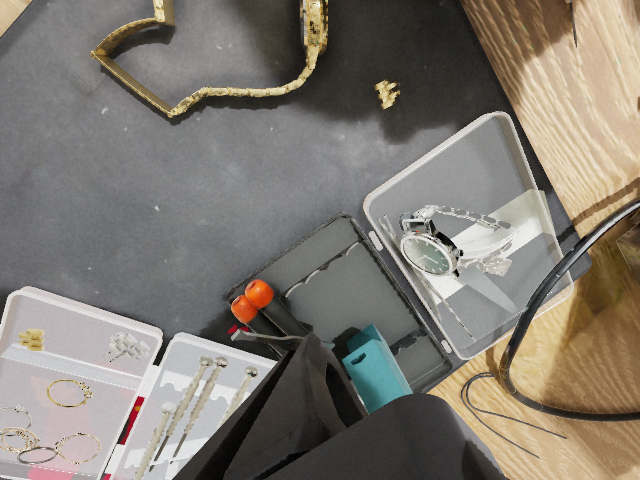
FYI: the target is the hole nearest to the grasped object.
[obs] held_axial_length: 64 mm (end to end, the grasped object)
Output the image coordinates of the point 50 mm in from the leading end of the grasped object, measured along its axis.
[263, 339]
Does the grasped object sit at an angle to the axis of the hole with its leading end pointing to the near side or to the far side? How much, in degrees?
0°
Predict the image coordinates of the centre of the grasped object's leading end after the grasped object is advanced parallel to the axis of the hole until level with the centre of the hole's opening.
[343, 351]
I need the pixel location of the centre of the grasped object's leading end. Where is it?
[330, 349]
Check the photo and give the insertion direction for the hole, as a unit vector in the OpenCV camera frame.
[0.46, 0.35, 0.82]
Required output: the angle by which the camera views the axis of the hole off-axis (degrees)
21°
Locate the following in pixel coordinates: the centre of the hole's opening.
[358, 359]
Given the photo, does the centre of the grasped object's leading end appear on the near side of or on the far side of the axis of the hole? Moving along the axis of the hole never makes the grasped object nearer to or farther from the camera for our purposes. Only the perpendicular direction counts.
far side
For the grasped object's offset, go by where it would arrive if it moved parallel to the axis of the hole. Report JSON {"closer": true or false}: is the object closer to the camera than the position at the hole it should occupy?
{"closer": false}
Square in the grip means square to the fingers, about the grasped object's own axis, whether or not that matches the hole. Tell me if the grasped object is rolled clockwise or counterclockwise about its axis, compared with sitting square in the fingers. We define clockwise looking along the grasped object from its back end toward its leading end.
counterclockwise
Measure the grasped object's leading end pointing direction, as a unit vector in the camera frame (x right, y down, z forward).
[0.46, 0.34, 0.82]
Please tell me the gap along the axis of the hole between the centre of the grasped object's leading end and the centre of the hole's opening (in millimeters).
16 mm
